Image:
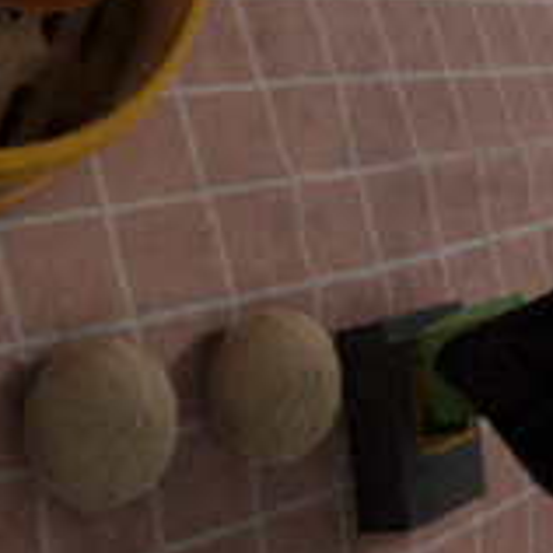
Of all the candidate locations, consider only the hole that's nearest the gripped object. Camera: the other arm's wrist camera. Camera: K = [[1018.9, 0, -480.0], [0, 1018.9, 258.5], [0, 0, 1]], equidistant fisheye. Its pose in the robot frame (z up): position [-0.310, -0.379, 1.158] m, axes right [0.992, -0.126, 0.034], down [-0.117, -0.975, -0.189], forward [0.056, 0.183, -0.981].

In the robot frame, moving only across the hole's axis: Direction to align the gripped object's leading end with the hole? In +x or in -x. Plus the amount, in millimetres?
Hard to tell from this view: probably between 0.0 mm and 10.0 mm +x. I'd look again from closer, or from another side.

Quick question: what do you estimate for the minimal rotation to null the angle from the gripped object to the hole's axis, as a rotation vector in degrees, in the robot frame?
[1, 0, 0]

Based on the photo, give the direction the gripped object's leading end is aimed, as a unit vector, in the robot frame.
[0.00, -0.01, -1.00]

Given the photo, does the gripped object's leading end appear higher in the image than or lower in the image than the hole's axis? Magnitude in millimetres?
Higher, 10.5 mm

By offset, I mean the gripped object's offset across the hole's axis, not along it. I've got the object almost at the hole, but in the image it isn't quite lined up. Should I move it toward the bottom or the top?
bottom

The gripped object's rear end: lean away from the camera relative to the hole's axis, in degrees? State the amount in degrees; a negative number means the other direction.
0

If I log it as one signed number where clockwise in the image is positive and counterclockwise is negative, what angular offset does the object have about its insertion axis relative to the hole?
-8°

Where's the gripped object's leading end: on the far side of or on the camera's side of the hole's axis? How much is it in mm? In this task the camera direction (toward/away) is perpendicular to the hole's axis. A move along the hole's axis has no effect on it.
Can't tell exactly from this view: probably between 9.0 mm to the camera's side and 2.0 mm to the far side. A closer look or another angle would help.
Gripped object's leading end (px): (448, 365)
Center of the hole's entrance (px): (442, 394)
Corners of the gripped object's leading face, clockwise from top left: (415, 334), (459, 308), (478, 395), (435, 424)
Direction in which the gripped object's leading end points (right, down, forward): [-0.03, 0.20, 0.98]
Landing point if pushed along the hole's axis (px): (434, 367)
